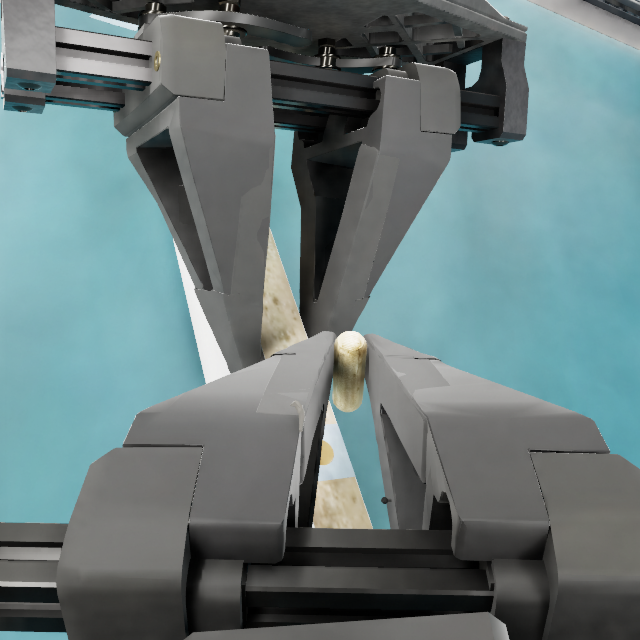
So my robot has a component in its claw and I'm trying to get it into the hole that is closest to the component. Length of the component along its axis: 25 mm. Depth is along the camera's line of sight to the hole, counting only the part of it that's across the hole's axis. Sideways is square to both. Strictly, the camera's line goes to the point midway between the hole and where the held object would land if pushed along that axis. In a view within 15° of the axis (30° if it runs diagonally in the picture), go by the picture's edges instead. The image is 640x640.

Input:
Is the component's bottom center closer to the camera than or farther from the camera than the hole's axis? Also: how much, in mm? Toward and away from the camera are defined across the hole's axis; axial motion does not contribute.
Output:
7.3 mm farther
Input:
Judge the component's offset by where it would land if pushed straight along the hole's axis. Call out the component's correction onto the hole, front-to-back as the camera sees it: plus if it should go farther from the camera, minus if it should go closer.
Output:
-7.3 mm
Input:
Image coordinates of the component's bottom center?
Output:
(347, 402)
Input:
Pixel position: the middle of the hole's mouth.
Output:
(320, 452)
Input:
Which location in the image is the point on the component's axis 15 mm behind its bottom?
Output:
(349, 366)
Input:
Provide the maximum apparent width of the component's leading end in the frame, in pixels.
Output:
30
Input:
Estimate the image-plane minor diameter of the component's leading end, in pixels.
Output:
24
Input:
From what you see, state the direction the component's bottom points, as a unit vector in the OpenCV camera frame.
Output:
[-0.01, 0.69, 0.73]
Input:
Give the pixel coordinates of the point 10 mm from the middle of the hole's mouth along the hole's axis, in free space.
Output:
(332, 433)
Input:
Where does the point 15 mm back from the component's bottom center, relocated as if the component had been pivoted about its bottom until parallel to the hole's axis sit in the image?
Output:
(369, 369)
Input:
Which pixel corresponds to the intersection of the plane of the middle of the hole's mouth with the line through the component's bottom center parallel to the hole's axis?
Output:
(327, 431)
